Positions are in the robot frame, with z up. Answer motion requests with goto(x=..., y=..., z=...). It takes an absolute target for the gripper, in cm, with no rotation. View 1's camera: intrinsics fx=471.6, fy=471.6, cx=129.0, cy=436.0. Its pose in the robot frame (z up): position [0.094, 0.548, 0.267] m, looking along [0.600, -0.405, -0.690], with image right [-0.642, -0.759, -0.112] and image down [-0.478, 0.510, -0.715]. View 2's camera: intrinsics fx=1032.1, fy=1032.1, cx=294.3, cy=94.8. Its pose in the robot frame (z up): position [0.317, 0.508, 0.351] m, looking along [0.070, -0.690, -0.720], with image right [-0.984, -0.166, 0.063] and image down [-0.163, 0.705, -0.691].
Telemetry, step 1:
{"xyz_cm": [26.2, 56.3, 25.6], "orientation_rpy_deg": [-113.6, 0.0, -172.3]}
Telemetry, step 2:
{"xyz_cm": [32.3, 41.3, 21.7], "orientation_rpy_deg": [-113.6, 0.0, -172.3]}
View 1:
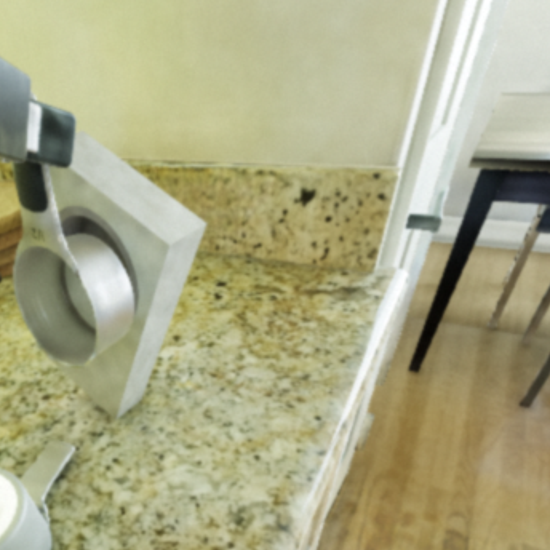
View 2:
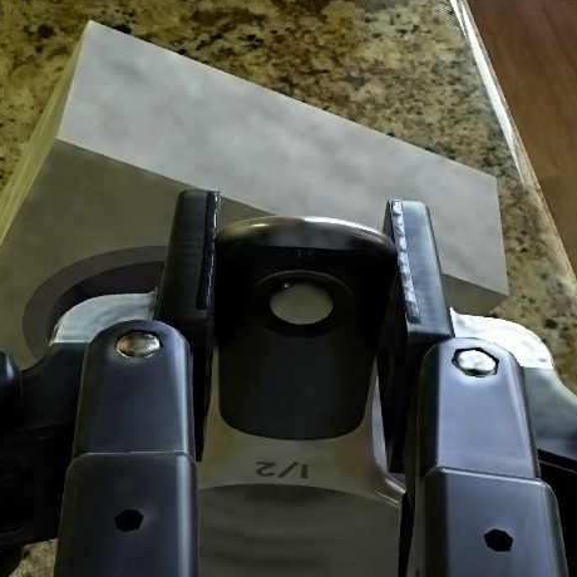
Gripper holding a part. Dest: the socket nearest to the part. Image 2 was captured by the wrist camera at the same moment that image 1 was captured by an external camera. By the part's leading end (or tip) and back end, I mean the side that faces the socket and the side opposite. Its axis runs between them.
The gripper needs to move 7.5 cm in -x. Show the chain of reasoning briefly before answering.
Now at [32.3, 41.3, 21.7]
Move by [-7.5, 0.0, 0.0]
x: 32.3 - 7.5 = 24.8
y: 41.3 + 0.0 = 41.3
z: 21.7 + 0.0 = 21.7
=> goto(x=24.8, y=41.3, z=21.7)
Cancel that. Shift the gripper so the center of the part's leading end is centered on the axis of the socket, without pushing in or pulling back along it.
goto(x=34.4, y=41.6, z=21.6)
